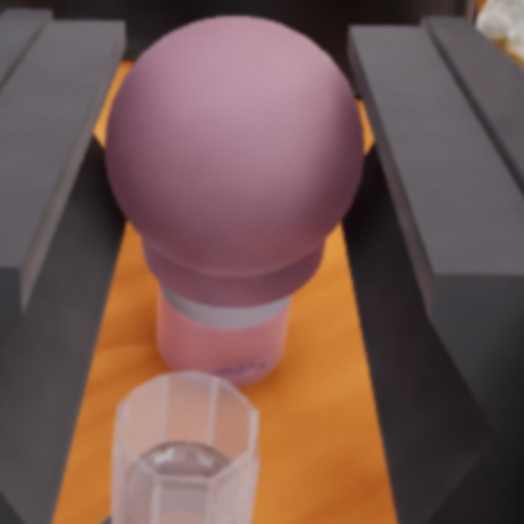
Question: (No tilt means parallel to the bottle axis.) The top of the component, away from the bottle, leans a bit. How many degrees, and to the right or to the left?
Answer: 4° to the left
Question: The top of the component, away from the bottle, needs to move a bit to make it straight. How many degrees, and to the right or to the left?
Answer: 4° to the right
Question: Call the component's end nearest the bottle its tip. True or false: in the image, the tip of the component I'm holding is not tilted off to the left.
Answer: True
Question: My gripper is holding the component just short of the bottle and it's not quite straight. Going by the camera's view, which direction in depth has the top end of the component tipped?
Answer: Toward the camera
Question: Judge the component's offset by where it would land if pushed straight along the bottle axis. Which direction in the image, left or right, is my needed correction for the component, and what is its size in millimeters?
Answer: Left, 3 mm
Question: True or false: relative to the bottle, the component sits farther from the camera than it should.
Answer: True
